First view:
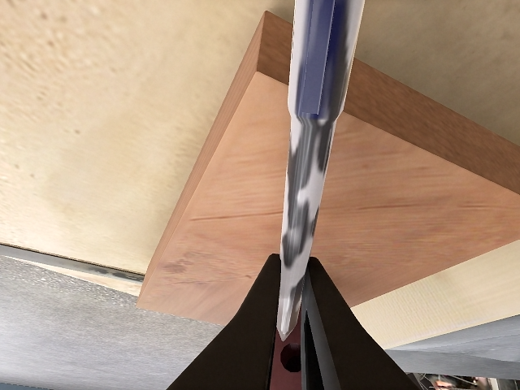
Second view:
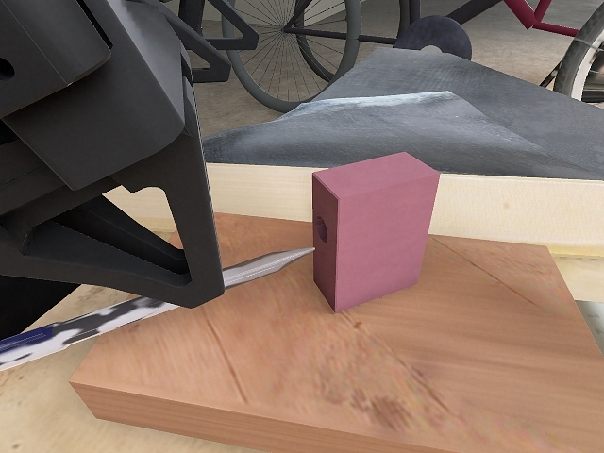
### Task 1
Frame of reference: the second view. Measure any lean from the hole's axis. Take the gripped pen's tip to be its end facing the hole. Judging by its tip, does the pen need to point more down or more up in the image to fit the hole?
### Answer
down

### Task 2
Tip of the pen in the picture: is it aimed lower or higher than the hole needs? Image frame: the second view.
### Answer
higher

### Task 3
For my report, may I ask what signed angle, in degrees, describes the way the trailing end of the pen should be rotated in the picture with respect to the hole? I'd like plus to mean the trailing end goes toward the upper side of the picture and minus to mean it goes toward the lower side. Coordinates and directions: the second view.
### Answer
+2.8°

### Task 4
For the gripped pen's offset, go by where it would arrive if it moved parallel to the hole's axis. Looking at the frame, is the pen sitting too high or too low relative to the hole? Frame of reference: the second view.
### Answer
Too low

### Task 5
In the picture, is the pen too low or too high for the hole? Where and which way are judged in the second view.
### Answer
It's too low in the picture.

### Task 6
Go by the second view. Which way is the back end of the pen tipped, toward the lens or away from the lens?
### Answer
Away from the lens

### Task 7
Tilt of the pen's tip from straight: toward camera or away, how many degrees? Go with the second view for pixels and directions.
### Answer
Toward, 13.6°
